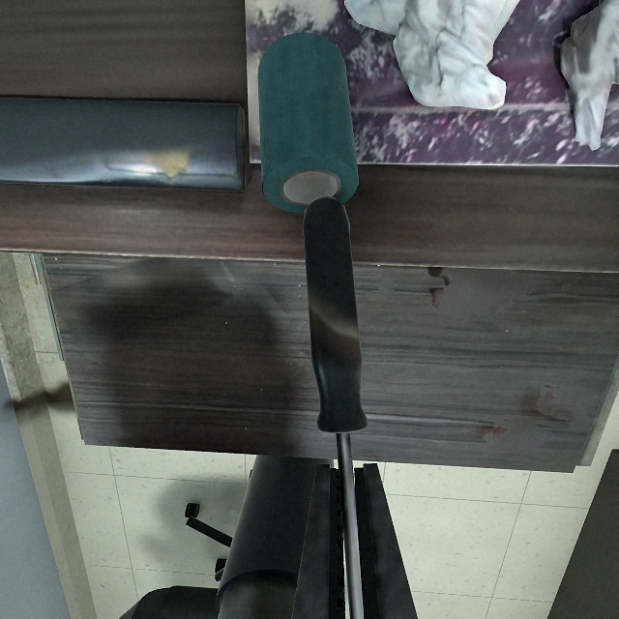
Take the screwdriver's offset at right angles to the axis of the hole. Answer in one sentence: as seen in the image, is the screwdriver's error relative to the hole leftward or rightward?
Its error is rightward.
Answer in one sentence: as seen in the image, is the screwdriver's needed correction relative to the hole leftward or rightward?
Its needed correction is leftward.
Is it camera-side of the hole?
No.
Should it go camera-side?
Yes.
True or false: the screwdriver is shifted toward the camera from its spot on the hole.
False
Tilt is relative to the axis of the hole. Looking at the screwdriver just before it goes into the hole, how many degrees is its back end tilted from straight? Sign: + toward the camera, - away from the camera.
-2°
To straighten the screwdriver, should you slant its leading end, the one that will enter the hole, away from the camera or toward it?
away
